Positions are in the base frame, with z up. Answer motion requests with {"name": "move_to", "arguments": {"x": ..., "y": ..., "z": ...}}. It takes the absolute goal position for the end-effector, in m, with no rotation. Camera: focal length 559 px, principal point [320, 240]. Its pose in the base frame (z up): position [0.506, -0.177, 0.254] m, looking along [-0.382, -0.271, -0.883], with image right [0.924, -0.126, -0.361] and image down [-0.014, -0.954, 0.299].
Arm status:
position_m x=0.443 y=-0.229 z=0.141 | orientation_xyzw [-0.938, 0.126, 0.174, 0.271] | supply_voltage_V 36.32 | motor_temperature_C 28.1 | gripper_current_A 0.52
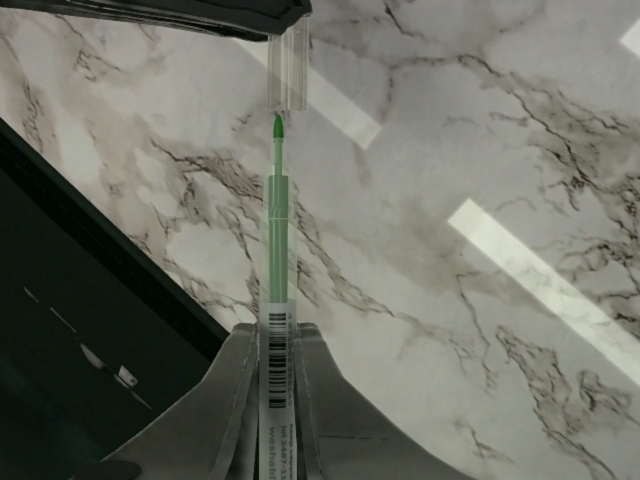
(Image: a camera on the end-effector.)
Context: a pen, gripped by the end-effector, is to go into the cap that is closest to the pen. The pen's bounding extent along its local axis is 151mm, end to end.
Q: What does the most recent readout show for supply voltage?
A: 36.32 V

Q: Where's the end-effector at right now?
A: x=0.443 y=-0.229 z=0.141

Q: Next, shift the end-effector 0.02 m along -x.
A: {"name": "move_to", "arguments": {"x": 0.423, "y": -0.229, "z": 0.141}}
